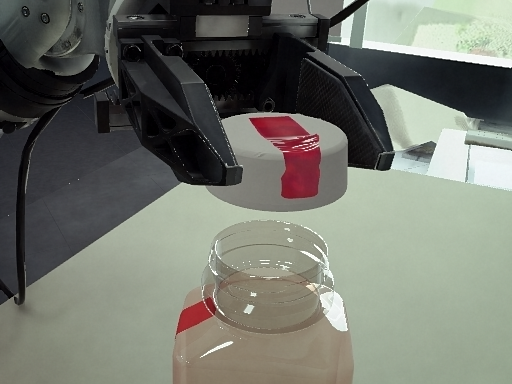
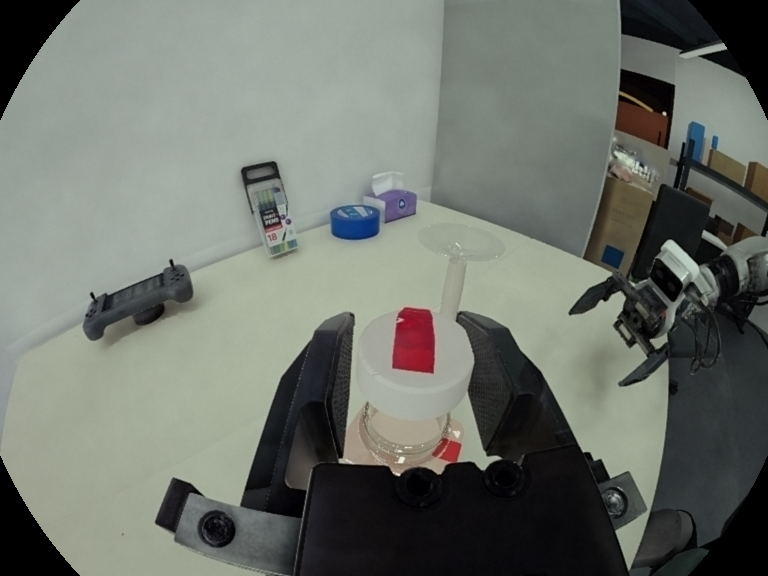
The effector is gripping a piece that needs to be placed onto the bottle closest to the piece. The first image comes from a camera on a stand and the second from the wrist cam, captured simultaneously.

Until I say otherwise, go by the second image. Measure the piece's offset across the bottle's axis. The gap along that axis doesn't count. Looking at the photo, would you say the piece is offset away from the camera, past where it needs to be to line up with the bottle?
Yes

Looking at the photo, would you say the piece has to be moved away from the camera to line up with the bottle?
No
